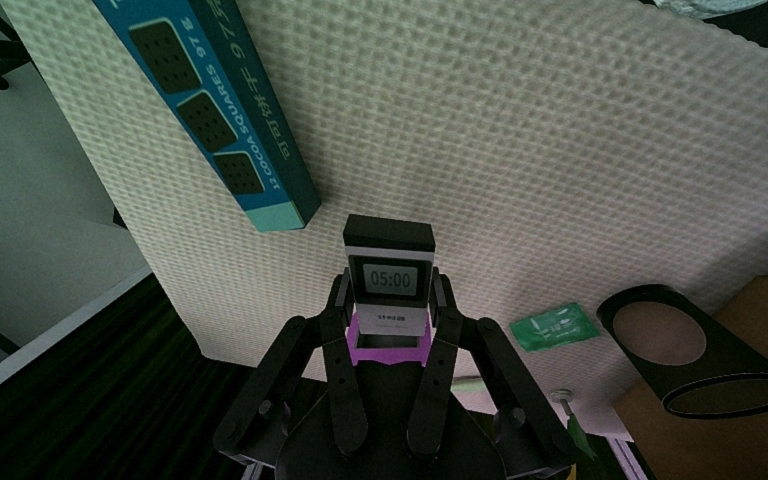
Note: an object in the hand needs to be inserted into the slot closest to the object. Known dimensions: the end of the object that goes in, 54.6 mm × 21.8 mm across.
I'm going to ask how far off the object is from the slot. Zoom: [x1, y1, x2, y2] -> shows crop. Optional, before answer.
[270, 200, 510, 440]
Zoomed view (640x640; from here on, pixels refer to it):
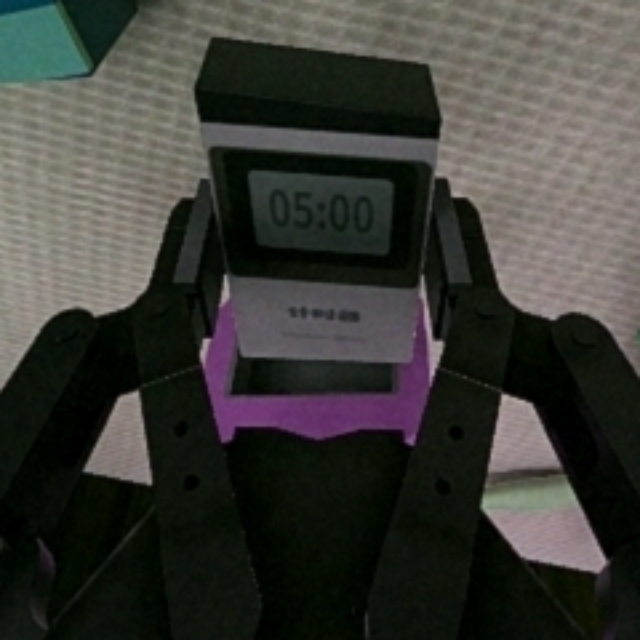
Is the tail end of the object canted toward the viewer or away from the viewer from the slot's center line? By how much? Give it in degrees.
toward, 5 degrees
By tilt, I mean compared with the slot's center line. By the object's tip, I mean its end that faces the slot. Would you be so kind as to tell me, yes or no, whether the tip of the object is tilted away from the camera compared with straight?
Yes
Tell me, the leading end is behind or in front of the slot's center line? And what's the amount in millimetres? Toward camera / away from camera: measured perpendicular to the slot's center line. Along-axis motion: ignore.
in front, 10 mm
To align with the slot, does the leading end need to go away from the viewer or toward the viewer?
away
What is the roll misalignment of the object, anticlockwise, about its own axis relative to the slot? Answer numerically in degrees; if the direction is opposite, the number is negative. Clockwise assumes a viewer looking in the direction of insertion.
2
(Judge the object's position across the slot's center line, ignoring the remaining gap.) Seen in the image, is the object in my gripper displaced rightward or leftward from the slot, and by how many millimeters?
Rightward, 8 mm
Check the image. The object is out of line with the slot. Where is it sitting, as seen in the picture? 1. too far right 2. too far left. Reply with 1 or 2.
1
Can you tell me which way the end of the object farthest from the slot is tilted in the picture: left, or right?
Right
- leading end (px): [326, 330]
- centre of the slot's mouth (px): [311, 360]
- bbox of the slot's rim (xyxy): [229, 326, 392, 395]
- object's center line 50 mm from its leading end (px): [329, 226]
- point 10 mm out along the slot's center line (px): [306, 344]
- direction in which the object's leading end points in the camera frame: [0.00, 0.80, 0.60]
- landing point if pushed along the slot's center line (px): [340, 377]
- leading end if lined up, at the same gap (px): [295, 313]
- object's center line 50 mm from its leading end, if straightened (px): [294, 223]
